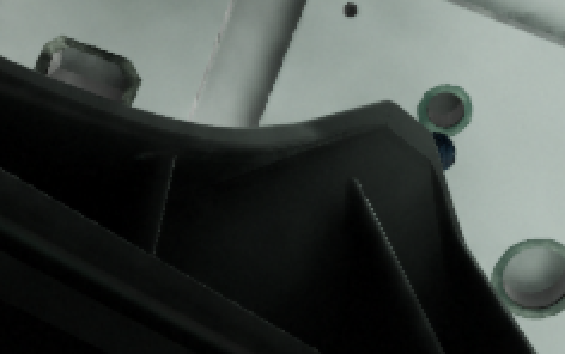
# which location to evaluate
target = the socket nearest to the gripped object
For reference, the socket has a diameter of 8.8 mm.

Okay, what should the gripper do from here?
Tilt the gripped object's rear end 25.7° right and 19.7° to the far side, pivoting on its leading end. Move the gripped object 4 mm right and 3 mm to the far side. Then guide it straight in.

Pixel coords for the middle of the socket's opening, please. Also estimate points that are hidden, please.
(445, 110)

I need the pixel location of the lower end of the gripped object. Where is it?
(437, 151)

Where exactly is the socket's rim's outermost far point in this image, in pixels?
(449, 127)

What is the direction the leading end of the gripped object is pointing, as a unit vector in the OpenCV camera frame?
[0.50, -0.02, 0.87]

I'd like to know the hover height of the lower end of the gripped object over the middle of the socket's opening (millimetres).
32

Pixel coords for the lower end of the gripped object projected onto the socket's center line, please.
(458, 161)

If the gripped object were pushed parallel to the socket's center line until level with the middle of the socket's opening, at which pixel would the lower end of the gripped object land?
(428, 101)
